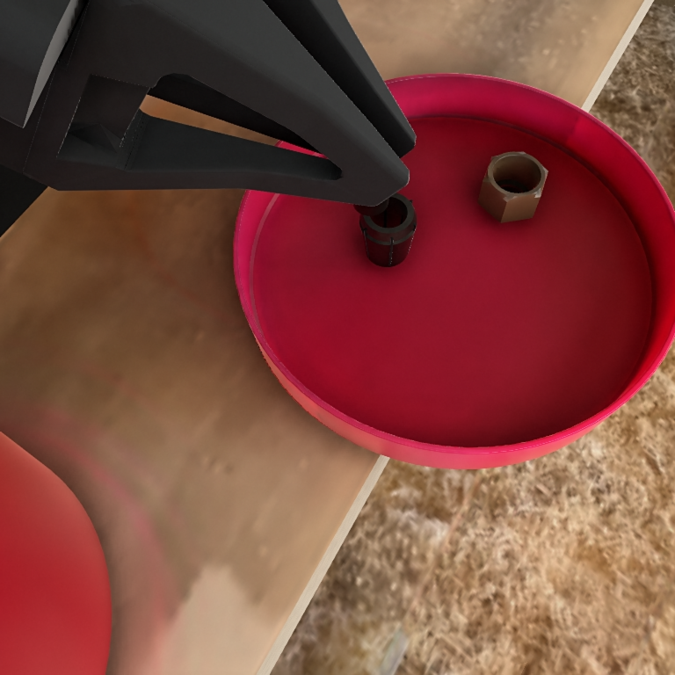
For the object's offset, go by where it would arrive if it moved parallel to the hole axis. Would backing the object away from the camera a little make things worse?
Yes
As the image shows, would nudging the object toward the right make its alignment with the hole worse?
No
